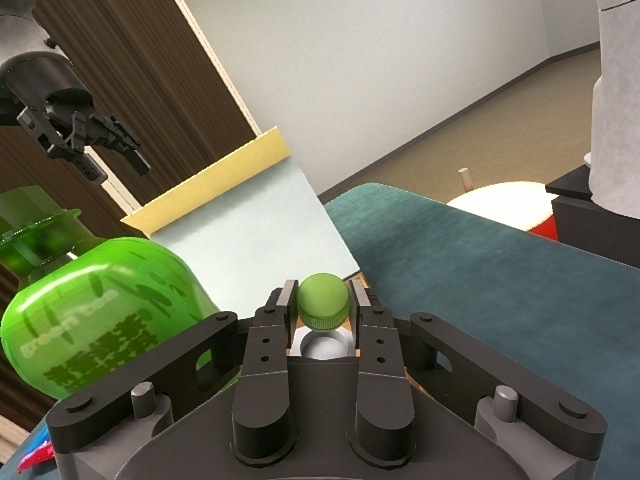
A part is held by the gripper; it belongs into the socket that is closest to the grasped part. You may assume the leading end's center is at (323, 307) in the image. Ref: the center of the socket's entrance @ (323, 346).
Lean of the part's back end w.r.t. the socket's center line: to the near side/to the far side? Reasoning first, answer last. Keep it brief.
If it were straight, the part would be seen about 46° from end-on
It's seen about 28° from end-on
Its back end leans 46 - 28 = 18° to the near side, so its leading end points to the far side
Final answer: Near side
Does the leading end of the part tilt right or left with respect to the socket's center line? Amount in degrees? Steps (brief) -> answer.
Leading end at (323, 307)
10 mm back along its center line: (323, 299)
If it were straight, that would be at (323, 294)
The difference has a component of 0.1 px right
At about 1.76 px/mm, that's 0.1 / 1.76 = 0.1 mm
Its back end leans asin(0.1 / 10) = 1° that way, so its leading end points left
Final answer: 1° left
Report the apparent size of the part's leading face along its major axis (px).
51
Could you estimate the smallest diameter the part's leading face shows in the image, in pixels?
46
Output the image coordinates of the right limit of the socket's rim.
(347, 346)
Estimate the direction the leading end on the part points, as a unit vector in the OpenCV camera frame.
[0.02, 0.68, 0.73]
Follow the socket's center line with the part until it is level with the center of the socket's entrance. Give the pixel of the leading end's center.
(324, 343)
